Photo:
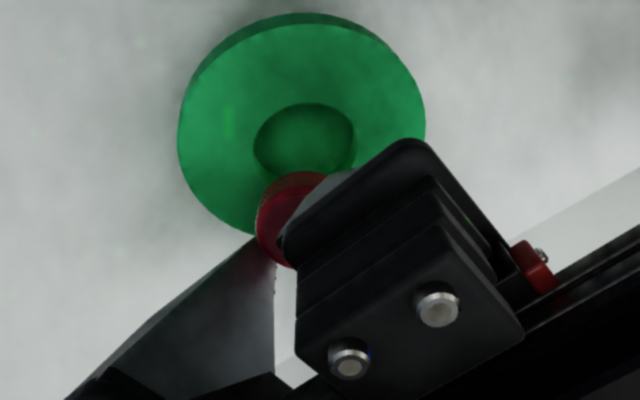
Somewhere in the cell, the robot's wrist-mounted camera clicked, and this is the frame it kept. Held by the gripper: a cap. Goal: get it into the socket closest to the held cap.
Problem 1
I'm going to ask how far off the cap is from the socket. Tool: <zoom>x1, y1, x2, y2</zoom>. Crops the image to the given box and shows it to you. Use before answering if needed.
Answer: <zoom>150, 100, 430, 380</zoom>
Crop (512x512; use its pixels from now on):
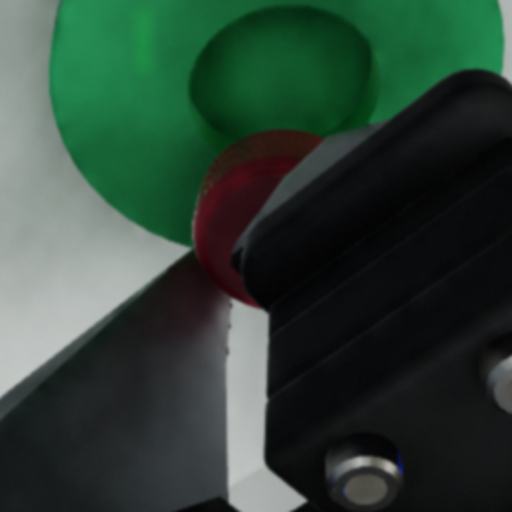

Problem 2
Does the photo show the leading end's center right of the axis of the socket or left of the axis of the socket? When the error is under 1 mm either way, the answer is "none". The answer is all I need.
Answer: Left

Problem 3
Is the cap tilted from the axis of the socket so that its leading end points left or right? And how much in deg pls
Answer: 7° right

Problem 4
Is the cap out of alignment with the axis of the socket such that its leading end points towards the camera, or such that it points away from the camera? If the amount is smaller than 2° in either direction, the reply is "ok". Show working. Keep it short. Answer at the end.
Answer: If it were straight, the cap would be seen about 41° from end-on
It's seen about 29° from end-on
Its rear end leans 41 - 29 = 12° towards the camera, so its leading end points away from the camera
Final answer: Away

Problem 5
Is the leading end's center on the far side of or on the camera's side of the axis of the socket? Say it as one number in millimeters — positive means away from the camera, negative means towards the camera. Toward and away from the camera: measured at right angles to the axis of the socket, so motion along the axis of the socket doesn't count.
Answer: 18.7

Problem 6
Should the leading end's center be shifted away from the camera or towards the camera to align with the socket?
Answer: Towards

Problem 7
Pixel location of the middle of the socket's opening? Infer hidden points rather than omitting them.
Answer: x=285, y=93

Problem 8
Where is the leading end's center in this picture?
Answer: x=284, y=207

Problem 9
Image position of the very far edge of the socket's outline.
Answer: x=301, y=168

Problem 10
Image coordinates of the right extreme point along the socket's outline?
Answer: x=380, y=72

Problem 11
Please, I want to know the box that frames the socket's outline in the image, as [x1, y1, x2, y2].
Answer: [187, 5, 380, 170]

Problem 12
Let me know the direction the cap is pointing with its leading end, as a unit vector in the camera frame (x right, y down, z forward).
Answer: [0.00, -0.46, 0.89]

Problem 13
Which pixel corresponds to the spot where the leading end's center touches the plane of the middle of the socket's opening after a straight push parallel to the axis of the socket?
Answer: x=278, y=181

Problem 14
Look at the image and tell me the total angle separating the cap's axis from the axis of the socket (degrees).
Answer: 14
